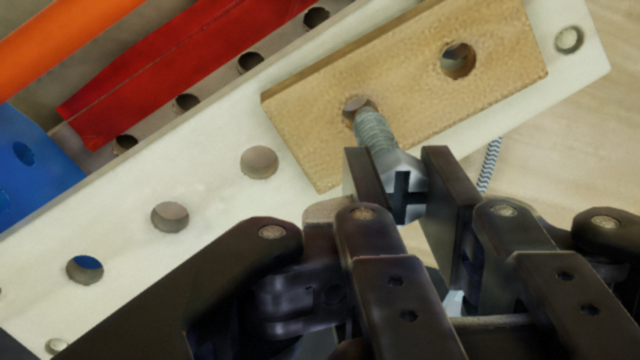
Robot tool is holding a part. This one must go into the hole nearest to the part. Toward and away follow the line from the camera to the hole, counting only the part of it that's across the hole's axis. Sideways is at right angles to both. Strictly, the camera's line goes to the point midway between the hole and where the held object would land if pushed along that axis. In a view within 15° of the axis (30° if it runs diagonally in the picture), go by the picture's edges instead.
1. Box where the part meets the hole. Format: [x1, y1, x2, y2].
[290, 60, 440, 210]
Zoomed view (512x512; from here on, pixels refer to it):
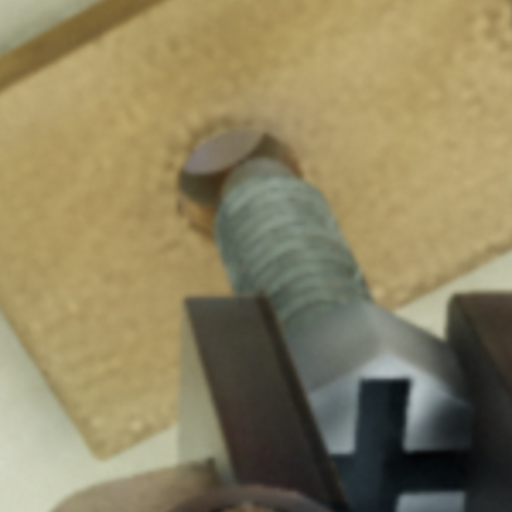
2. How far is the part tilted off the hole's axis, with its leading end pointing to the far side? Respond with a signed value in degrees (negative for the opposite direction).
-1
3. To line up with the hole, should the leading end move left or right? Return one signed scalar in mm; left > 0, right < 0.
+1.5
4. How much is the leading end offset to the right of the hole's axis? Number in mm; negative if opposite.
+1.5
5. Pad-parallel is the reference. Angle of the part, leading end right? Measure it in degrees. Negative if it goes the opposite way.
-2
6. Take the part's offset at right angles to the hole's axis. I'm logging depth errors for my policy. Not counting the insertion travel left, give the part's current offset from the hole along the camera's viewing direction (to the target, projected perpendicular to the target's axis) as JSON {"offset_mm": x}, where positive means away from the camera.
{"offset_mm": -2.7}
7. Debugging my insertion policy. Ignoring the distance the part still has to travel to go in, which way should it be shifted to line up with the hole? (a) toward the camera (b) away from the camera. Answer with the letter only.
b
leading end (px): [258, 191]
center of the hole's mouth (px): [239, 188]
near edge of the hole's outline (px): [217, 135]
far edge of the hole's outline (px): [261, 239]
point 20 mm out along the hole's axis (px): [275, 275]
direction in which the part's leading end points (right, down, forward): [-0.11, -0.50, 0.86]
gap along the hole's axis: 7.8 mm
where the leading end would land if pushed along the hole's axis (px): [244, 159]
